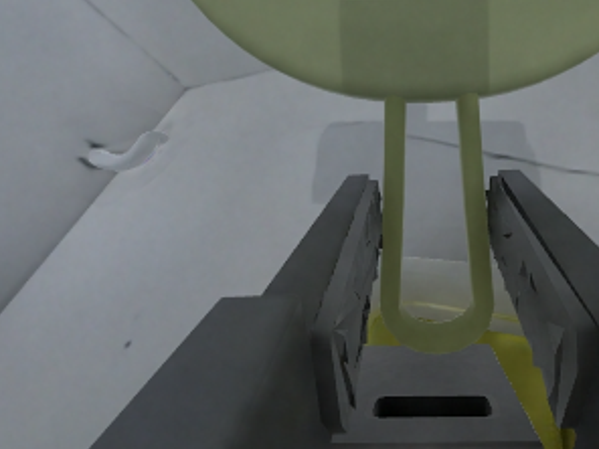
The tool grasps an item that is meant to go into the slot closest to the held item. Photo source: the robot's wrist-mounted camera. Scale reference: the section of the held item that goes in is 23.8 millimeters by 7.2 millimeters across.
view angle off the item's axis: 56°
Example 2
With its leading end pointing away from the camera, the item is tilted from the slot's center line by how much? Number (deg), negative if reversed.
14
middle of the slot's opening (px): (432, 406)
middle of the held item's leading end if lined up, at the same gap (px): (430, 346)
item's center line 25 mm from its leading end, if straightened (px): (434, 228)
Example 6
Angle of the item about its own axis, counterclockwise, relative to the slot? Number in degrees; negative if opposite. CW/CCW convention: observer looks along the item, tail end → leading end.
0
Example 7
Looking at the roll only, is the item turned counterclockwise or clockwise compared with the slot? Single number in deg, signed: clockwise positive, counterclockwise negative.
0
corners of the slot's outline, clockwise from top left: (376, 396), (487, 395), (494, 416), (370, 418)
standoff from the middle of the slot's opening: 1.16 cm
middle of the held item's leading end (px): (437, 347)
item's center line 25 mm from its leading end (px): (434, 232)
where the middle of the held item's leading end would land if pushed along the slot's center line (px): (439, 407)
